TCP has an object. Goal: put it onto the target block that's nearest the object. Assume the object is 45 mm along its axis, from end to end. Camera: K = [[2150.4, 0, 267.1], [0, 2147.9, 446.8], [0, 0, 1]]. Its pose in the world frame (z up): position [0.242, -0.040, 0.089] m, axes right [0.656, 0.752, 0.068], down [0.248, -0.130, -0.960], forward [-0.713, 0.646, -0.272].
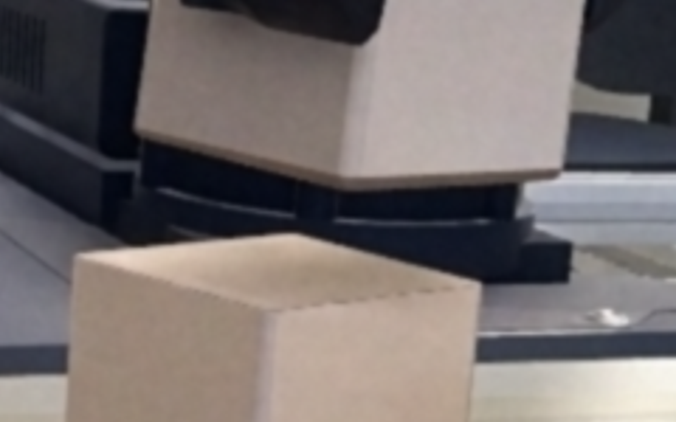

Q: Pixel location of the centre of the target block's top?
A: x=281, y=268

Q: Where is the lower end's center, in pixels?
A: x=346, y=159

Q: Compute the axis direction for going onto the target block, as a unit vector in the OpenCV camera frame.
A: [-0.07, 0.96, 0.27]

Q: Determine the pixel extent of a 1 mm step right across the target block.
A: 10.1

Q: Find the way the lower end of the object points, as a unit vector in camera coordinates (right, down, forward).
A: [-0.10, 0.96, 0.28]

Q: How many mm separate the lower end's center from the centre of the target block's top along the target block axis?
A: 11.6 mm

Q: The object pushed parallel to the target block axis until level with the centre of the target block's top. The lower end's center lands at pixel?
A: x=337, y=275

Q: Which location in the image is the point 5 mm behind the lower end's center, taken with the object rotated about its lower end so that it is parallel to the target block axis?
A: x=350, y=107

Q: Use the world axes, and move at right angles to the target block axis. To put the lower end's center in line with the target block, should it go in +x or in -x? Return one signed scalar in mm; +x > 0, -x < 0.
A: -5.0

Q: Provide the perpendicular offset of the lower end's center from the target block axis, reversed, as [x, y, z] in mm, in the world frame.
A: [-5.0, -3.0, 0.0]

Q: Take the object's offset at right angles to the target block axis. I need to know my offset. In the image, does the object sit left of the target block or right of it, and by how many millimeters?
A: Right of it, 5.6 mm

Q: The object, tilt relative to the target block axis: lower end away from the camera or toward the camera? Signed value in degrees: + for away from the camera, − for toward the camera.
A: 0

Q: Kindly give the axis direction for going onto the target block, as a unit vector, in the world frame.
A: [0.00, 0.00, -1.00]

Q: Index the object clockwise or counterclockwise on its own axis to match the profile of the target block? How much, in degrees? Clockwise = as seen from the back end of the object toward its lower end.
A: counterclockwise, 1 degree
